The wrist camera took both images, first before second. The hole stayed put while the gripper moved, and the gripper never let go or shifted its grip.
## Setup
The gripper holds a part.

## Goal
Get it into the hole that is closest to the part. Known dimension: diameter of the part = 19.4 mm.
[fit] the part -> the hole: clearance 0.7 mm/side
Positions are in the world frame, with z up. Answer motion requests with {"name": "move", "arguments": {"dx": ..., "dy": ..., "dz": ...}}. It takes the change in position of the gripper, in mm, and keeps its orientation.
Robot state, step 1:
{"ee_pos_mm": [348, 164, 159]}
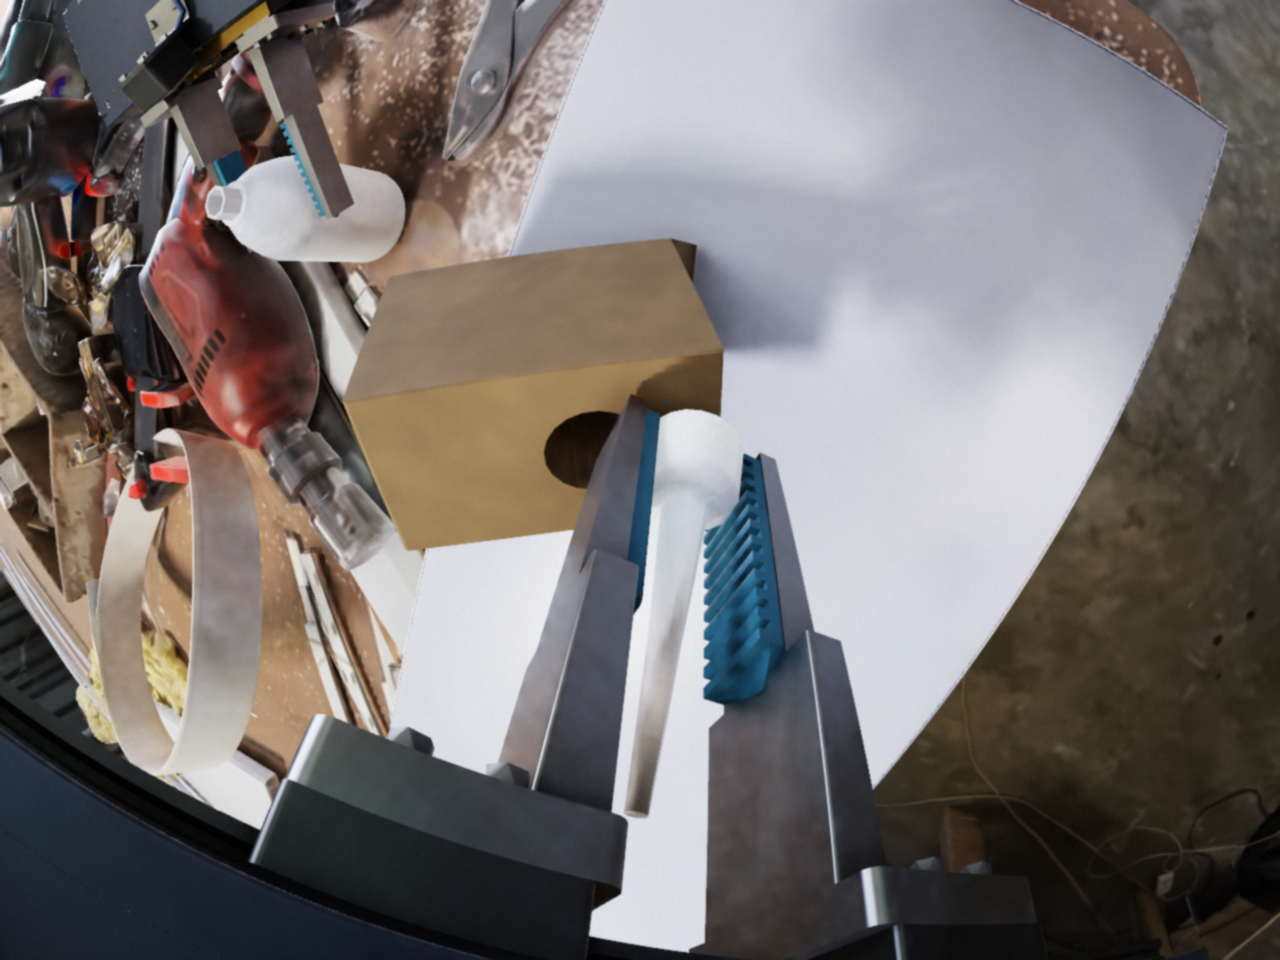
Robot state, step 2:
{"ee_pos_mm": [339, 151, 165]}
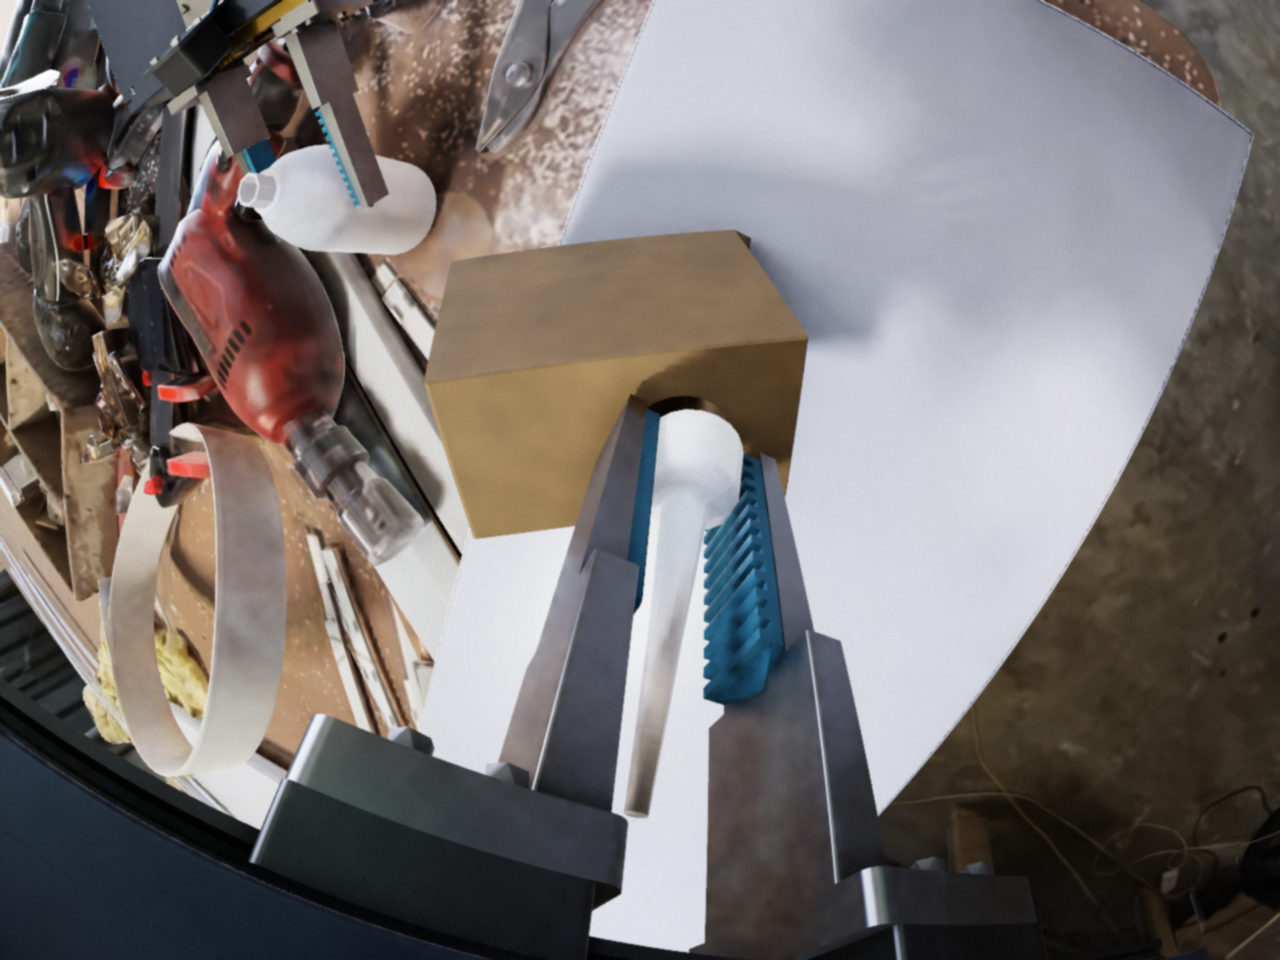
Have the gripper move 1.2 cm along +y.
{"name": "move", "arguments": {"dx": 0, "dy": 12, "dz": 0}}
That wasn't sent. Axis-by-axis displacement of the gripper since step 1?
[-9, -13, 6]
